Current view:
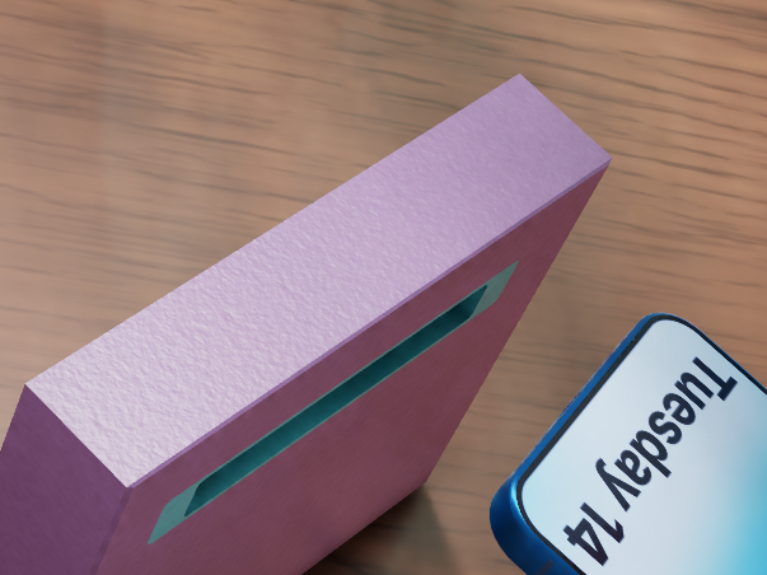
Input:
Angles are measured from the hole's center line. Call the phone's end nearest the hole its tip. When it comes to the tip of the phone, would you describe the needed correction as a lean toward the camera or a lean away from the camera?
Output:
Away
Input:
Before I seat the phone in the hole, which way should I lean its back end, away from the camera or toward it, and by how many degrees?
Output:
Toward the camera, by 12 degrees.
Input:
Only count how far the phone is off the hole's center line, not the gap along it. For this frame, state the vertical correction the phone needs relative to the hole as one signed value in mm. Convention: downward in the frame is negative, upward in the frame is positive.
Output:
-27.3 mm
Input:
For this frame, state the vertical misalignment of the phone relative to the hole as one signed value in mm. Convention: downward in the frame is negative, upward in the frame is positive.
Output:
+27.3 mm
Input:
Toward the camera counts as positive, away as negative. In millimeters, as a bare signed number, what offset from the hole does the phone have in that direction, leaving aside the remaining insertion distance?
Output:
16.3
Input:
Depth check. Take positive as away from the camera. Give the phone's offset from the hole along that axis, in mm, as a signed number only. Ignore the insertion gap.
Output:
-16.3
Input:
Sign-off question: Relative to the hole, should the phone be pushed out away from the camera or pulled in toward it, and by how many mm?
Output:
Out away from the camera, 16.3 mm
